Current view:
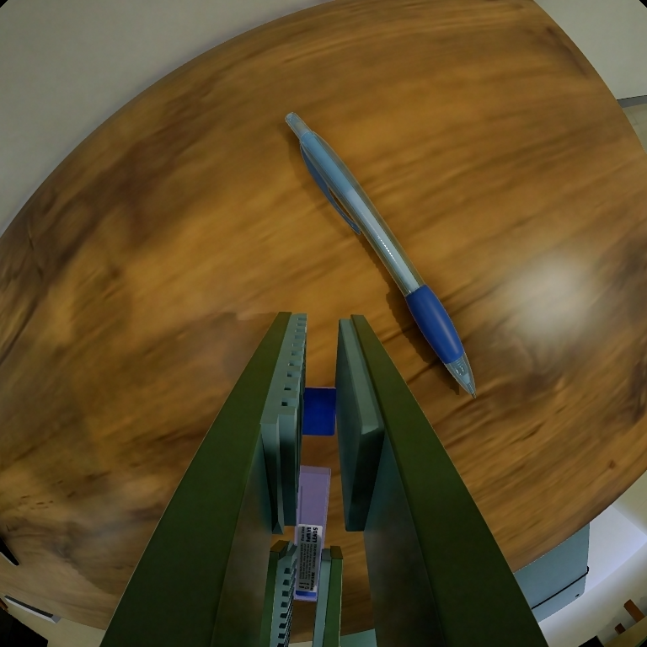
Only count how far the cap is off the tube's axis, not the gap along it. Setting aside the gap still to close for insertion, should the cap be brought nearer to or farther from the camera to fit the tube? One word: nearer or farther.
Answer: farther
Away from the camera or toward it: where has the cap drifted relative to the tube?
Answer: Toward it
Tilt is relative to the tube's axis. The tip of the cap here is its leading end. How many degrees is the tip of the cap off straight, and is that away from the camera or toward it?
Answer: 11°, toward the camera
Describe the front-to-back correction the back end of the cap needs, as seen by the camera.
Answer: Leaning toward the camera
